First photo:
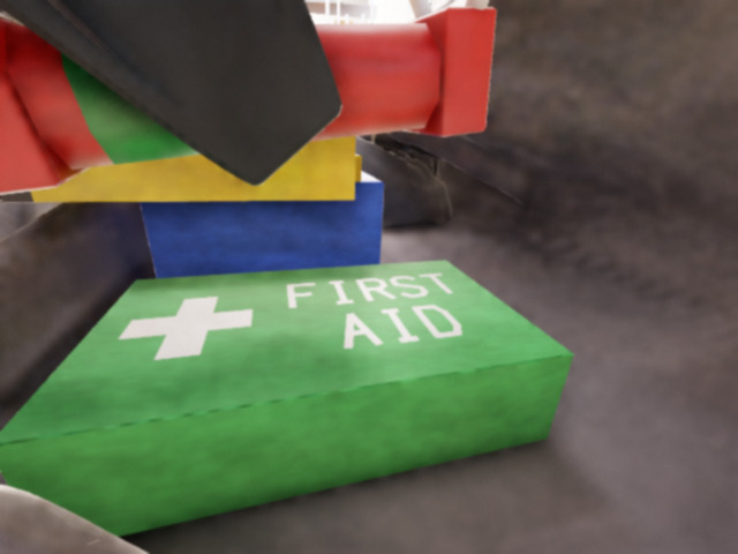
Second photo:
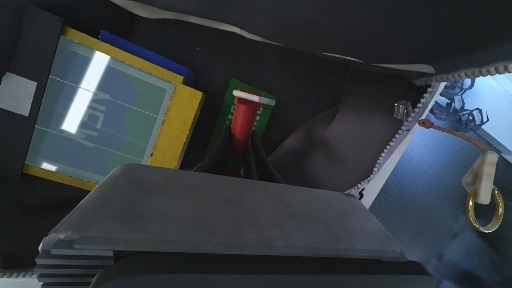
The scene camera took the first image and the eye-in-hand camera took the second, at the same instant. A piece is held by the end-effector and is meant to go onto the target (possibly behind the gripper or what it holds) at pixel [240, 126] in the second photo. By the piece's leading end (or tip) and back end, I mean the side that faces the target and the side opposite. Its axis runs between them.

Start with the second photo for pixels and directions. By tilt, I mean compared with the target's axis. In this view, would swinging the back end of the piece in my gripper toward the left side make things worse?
No
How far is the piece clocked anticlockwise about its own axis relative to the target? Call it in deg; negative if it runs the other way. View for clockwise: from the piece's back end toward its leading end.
8
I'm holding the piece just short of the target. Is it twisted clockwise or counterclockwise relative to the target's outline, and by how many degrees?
Counterclockwise, 8 degrees.
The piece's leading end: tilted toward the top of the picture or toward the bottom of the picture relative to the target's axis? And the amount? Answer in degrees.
8 degrees up
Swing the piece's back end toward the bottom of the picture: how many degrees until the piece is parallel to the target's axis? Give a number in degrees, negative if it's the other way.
-8
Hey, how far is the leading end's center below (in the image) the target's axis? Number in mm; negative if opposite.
7.0
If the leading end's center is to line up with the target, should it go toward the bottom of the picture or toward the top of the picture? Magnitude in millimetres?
7.0 mm up
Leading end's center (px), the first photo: (274, 151)
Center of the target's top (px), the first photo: (320, 310)
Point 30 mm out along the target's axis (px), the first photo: (316, 185)
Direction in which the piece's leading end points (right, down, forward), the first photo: [0.06, 0.87, 0.48]
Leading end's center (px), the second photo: (238, 136)
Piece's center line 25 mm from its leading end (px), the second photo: (240, 143)
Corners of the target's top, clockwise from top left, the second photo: (231, 77), (277, 96), (249, 171), (203, 156)
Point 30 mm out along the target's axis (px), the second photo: (242, 128)
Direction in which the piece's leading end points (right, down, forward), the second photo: [-0.18, -0.30, 0.94]
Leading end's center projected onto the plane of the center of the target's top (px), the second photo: (236, 132)
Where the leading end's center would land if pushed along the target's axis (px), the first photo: (285, 309)
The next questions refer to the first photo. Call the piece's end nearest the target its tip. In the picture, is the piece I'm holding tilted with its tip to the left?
No
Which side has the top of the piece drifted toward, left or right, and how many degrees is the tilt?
Left, 7°
